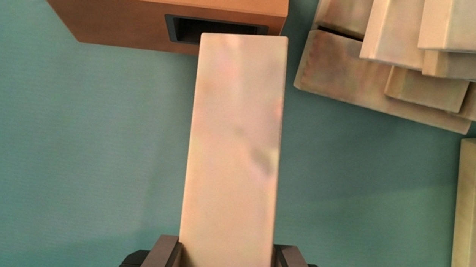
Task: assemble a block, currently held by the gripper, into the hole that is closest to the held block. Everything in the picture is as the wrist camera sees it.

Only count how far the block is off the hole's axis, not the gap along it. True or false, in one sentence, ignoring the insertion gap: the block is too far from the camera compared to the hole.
False, it is not too far from the camera.
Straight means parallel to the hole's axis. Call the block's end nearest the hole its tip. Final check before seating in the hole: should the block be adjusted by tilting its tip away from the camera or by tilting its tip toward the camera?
It should be adjusted by tilting its tip 3° away from the camera.
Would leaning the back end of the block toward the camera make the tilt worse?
No
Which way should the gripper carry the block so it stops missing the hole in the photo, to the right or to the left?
It should carry it to the left.
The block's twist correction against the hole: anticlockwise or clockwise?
The twist correction is clockwise.
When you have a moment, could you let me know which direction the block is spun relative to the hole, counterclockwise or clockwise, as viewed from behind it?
Counterclockwise
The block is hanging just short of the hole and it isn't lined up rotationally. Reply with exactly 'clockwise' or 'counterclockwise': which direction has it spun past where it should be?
counterclockwise
